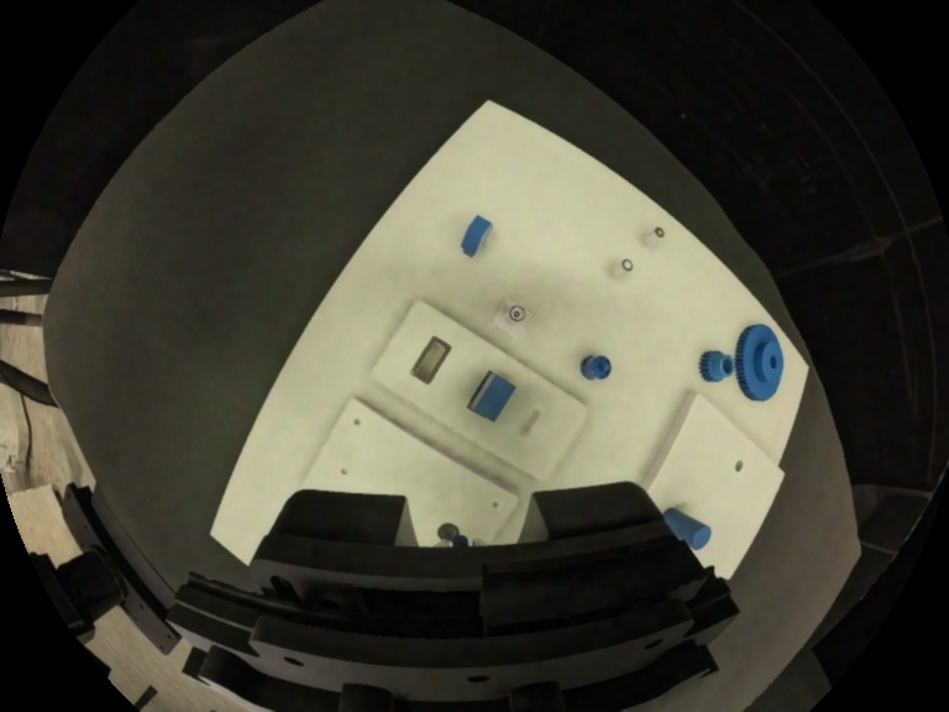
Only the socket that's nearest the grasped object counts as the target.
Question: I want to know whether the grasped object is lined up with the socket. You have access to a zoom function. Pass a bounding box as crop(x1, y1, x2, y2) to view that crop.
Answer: crop(400, 450, 530, 580)
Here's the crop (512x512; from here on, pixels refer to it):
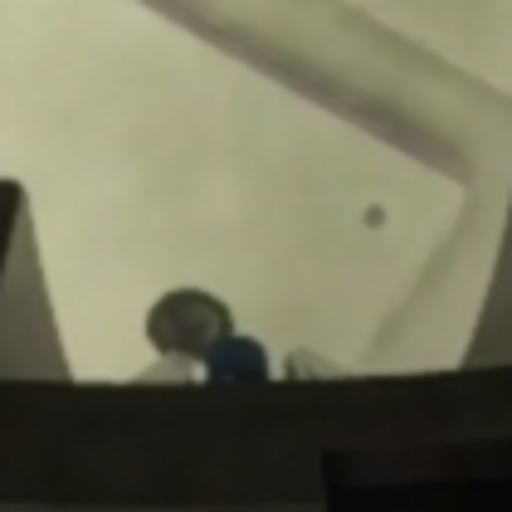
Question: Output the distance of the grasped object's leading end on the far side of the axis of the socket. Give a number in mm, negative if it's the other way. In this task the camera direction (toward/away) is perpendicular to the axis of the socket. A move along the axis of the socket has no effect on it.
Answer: -3.5
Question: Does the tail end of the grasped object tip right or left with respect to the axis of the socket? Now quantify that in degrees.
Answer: Hard to tell from this view: somewhere between 24° left and 5° right. A closer look or another angle would help.
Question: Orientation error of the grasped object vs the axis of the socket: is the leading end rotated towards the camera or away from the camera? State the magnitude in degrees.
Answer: Can't tell exactly from this view: somewhere between 19° towards and 15° away. I'd look again from closer, or from another side.
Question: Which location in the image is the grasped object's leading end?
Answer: (236, 360)
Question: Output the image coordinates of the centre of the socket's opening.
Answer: (189, 327)
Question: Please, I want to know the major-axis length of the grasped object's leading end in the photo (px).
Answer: 63 px
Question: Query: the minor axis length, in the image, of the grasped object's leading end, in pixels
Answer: 53 px
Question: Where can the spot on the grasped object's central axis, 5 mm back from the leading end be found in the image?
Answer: (237, 376)
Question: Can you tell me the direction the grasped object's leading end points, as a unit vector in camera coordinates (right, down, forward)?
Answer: [-0.07, 0.08, 0.99]
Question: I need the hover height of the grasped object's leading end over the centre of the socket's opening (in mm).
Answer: 17.7 mm
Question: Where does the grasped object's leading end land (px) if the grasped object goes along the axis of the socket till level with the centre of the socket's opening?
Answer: (231, 304)
